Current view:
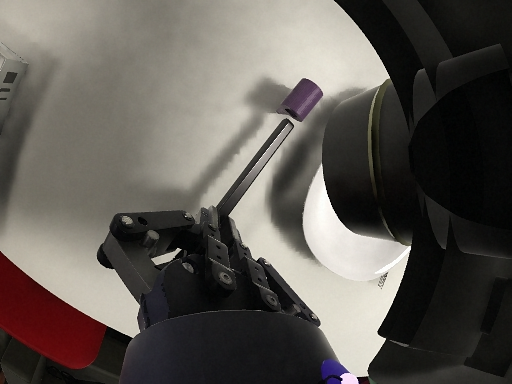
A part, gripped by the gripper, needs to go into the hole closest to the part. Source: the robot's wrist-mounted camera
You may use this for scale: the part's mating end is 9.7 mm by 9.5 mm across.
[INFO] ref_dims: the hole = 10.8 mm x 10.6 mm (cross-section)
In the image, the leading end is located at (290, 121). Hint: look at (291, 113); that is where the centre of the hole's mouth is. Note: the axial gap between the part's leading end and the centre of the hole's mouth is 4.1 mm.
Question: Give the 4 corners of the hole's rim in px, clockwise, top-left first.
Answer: (284, 108), (288, 108), (298, 117), (293, 117)
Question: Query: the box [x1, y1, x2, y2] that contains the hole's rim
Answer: [284, 108, 298, 117]
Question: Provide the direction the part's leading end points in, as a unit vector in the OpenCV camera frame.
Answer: [0.61, -0.79, -0.06]
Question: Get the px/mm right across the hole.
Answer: 1.3
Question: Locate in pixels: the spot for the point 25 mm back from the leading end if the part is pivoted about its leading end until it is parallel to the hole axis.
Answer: (271, 144)
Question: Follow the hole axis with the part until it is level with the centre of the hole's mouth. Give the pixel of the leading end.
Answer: (293, 117)
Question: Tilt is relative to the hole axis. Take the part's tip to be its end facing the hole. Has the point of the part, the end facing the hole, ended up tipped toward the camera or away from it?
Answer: Away from it
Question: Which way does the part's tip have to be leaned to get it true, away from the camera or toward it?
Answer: Toward
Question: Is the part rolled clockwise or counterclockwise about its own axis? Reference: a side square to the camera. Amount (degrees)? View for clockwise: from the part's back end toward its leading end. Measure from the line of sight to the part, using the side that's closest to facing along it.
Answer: Unclear from this view: somewhere between 56° clockwise and 16° clockwise. I'd look again from closer, or from another side.
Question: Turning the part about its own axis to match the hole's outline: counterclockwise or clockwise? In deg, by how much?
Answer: Can't tell exactly from this view: somewhere between 5° clockwise and 35° counterclockwise. I'd look again from closer, or from another side.
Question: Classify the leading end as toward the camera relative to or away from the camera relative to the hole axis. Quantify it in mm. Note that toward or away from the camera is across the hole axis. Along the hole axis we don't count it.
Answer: Unclear from this view: somewhere between 3.0 mm away and 17.0 mm away. A closer look or another angle would help.
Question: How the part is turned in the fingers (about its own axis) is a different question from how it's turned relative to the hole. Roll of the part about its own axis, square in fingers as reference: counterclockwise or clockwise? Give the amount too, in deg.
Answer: Unclear from this view: probably between 24° clockwise and 16° counterclockwise. I'd look again from closer, or from another side.
